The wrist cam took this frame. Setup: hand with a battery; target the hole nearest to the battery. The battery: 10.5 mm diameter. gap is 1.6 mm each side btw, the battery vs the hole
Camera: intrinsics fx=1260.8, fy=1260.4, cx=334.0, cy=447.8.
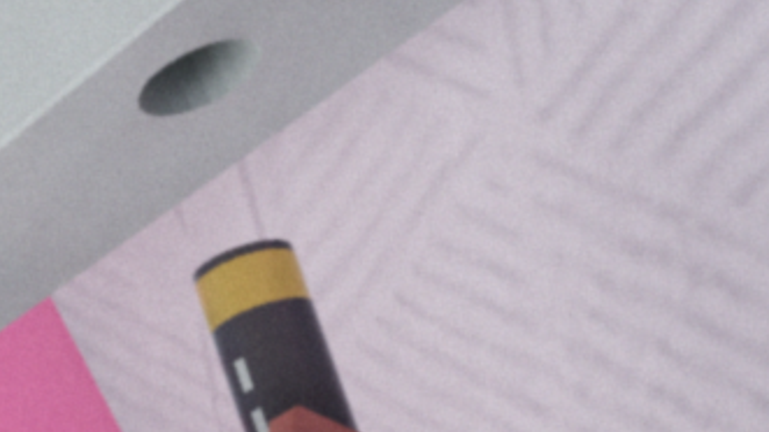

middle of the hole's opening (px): [200, 78]
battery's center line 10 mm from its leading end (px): [275, 355]
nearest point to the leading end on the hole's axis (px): [281, 251]
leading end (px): [241, 261]
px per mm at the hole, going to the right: 9.9
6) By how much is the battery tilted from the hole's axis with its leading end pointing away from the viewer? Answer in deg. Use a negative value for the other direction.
4
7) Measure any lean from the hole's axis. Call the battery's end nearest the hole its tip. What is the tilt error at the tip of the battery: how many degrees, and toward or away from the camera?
4° away from the camera
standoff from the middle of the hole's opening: 19.7 mm
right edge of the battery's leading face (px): [292, 242]
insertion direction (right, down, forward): [-0.42, -0.90, 0.10]
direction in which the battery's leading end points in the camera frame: [-0.33, -0.93, 0.16]
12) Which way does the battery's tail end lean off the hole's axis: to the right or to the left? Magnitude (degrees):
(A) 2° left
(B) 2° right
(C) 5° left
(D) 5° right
C
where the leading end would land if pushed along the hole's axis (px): [159, 84]
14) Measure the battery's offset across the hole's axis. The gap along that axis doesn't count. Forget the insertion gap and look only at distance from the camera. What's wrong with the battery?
Too close to the camera.
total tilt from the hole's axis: 7°
